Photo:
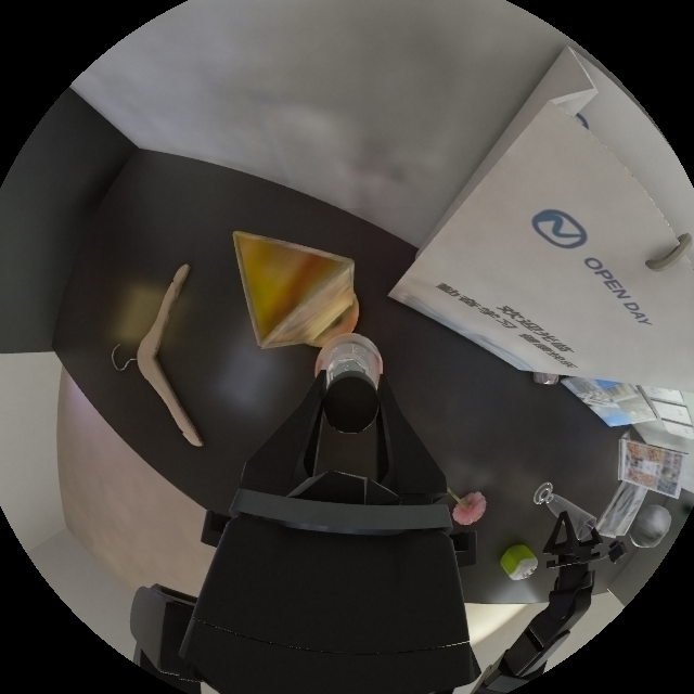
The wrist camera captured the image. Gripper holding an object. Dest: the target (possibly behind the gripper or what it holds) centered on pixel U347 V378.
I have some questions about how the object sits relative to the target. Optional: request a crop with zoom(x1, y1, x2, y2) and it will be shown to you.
zoom(280, 340, 390, 450)
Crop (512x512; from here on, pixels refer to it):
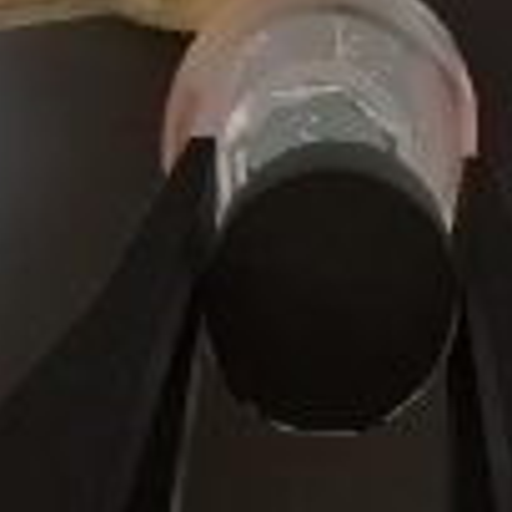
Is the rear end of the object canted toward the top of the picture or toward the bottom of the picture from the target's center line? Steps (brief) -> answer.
Leading end at (331, 269)
10 mm back along its center line: (330, 294)
If it were straight, that would be at (330, 287)
The difference has a component of 7.5 px toward the bottom of the picture
At about 8.34 px/mm, that's 7.5 / 8.34 = 0.9 mm
Its rear end leans asin(0.9 / 10) = 5° that way, so its leading end points toward the top of the picture
So: down
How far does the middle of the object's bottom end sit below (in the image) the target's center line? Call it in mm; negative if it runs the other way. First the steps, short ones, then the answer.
Leading end at (331, 269), target at (314, 179)
Gap along the axis ≈ 30.8 mm
Pushed straight on, it lands at (331, 225)
Its miss has a component of 46.0 px toward the bottom of the picture
Scale that way ≈ 6.64 px/mm
Offset = 46.0 / 6.64 = 6.9 mm
So: 6.9
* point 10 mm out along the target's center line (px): (312, 189)
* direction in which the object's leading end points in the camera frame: [0.03, -0.11, 0.99]
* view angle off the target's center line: 8°
